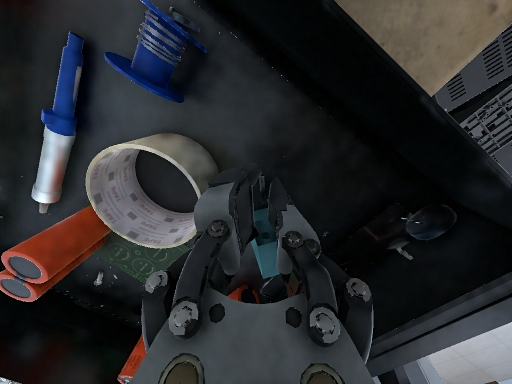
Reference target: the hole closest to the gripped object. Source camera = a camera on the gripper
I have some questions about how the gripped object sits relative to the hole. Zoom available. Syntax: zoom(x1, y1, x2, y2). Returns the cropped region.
zoom(220, 150, 330, 260)
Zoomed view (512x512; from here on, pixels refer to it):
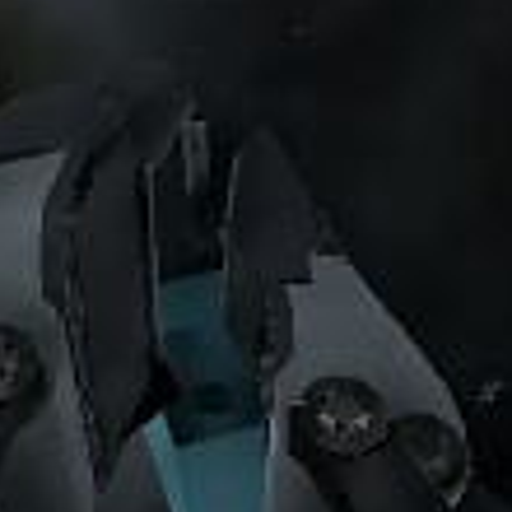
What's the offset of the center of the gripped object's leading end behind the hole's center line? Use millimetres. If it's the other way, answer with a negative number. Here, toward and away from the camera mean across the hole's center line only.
1
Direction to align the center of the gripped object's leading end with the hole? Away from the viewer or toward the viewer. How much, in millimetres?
1 mm toward
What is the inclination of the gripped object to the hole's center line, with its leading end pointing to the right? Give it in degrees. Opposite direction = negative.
-1
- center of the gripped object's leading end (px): (207, 246)
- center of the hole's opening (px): (213, 397)
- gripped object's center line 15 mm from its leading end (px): (197, 156)
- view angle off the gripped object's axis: 66 degrees
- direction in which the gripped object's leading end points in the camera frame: [0.11, 0.93, 0.34]
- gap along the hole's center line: 29 mm
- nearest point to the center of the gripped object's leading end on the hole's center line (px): (192, 249)
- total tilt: 5 degrees
